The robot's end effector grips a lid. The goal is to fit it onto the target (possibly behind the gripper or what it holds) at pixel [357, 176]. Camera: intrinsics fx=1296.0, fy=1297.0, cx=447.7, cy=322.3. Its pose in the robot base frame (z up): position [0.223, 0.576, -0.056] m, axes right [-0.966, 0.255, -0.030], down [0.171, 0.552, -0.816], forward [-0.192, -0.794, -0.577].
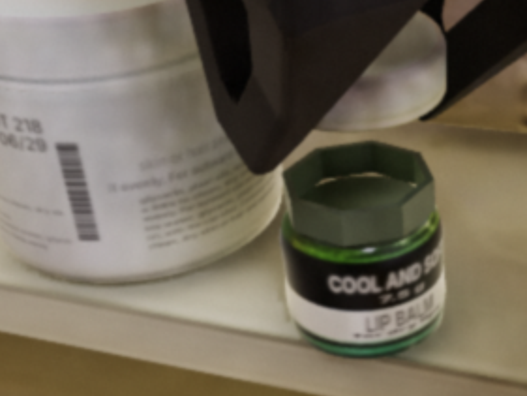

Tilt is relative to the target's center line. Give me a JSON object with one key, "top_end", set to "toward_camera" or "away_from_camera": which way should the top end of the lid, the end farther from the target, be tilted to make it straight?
{"top_end": "away_from_camera"}
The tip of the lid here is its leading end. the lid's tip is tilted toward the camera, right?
no
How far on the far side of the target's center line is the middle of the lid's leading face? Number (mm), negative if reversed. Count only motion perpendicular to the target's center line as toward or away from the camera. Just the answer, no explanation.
-0.4
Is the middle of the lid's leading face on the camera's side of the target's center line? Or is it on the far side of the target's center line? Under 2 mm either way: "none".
none
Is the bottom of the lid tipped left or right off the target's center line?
left
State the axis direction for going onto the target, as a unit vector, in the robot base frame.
[0.00, 0.00, -1.00]
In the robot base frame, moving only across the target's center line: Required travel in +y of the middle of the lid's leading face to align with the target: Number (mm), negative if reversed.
-0.4
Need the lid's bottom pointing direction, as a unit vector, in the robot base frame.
[0.03, -0.06, -1.00]
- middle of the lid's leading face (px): [350, 85]
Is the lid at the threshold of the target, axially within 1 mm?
no
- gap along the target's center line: 17.5 mm
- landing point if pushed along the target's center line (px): [357, 177]
